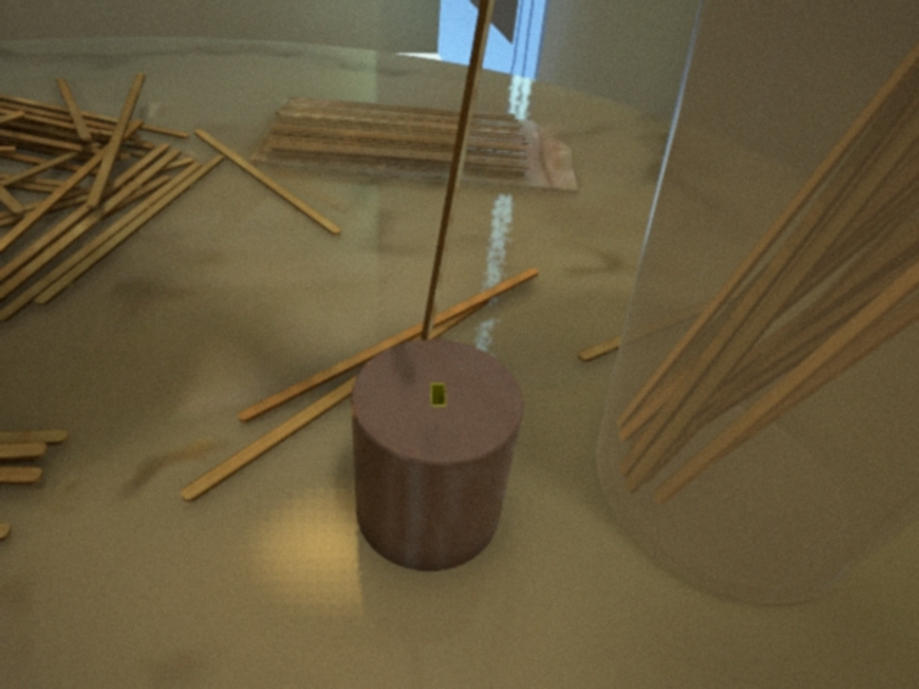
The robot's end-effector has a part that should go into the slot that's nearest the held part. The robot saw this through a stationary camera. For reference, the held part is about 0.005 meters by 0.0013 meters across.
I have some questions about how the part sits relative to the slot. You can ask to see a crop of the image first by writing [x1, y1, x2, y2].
[280, 200, 520, 440]
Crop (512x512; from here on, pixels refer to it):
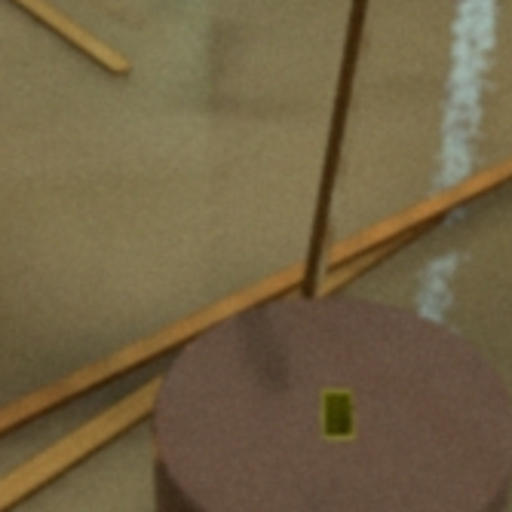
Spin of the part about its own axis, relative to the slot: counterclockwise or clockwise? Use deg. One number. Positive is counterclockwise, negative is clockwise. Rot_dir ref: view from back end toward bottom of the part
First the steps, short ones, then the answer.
Across its bottom, its midline runs from (305, 291) to (317, 295)
Matched to the slot, that would run from (305, 293) to (318, 294)
So it's rolled about 18° clockwise
Final answer: -18
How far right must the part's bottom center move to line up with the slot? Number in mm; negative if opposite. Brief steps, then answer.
Bottom at (311, 293), slot at (337, 413)
Gap along the axis ≈ 17.3 mm
Pushed straight in, it lands at (304, 411)
Its miss has a component of 33.7 px left
Scale that way ≈ 9.04 px/mm
Offset = 33.7 / 9.04 = 3.7 mm
Final answer: 3.7
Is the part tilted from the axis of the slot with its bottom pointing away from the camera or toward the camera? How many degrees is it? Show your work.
Bottom at (311, 293)
30 mm back along its center line: (359, 36)
If it were straight, that would be at (328, 34)
The difference has a component of 1.8 px away from the camera
At about 5.69 px/mm, that's 1.8 / 5.69 = 0.3 mm
Its back end leans asin(0.3 / 30) = 1° that way, so its bottom points toward the camera
Final answer: 1 degree toward
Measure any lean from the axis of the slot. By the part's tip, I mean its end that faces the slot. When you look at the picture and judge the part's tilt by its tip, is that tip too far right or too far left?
The tip is too far left.
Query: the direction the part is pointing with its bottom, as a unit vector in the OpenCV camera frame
[-0.17, 0.75, 0.64]
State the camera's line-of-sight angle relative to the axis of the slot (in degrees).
44
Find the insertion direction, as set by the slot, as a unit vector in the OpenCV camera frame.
[-0.08, 0.75, 0.65]
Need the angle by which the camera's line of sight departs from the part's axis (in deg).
50
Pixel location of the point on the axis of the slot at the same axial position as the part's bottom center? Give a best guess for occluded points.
(348, 295)
